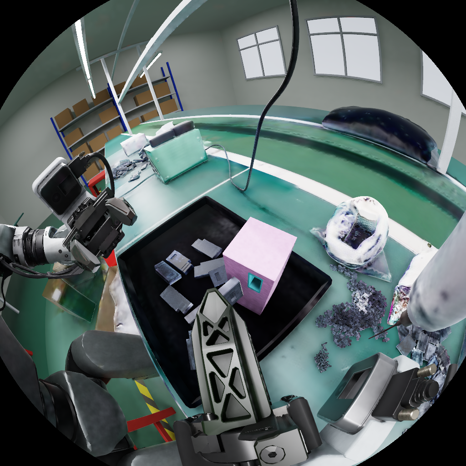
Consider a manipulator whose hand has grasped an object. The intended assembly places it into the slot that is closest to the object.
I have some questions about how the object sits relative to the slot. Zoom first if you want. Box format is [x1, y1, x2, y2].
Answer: [180, 230, 300, 350]
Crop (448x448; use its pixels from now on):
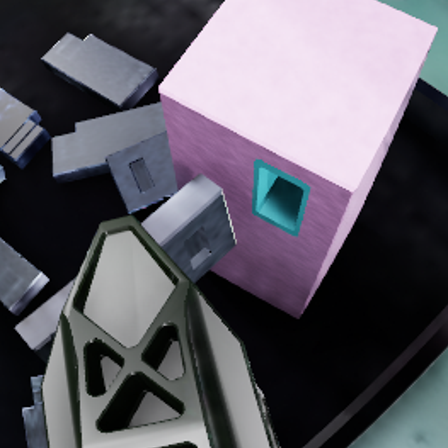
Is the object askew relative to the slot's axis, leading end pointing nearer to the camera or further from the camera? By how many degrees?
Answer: 1.1° further
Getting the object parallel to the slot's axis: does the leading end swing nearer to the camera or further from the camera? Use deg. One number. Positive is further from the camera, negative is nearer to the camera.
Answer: -1.1
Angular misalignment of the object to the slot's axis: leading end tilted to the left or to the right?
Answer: Right
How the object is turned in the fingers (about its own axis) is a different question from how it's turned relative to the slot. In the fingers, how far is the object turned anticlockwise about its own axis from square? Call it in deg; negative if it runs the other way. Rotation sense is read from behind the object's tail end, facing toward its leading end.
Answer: 2.9
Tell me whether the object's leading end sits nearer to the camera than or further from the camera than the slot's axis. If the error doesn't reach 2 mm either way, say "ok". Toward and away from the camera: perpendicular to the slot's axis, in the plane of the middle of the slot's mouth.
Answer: Further
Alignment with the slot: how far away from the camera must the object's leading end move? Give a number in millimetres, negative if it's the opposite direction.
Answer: -9
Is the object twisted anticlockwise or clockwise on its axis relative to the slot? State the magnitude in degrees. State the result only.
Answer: 13.8° anticlockwise
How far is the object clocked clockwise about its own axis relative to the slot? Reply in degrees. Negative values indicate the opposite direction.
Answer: -13.8
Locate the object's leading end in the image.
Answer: [219, 209]
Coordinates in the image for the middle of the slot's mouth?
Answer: [278, 201]
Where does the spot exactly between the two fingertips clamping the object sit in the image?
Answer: [129, 256]
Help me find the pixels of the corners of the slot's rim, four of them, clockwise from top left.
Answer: [259, 166], [304, 189], [294, 231], [256, 211]
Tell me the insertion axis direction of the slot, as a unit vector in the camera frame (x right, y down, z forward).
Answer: [0.54, -0.68, 0.49]
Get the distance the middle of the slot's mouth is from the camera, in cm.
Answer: 11.8 cm
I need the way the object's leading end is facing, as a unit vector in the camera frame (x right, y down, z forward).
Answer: [0.72, -0.54, 0.45]
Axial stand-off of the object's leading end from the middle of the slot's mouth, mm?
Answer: 4 mm
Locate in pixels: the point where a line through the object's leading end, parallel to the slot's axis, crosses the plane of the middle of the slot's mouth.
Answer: [231, 192]
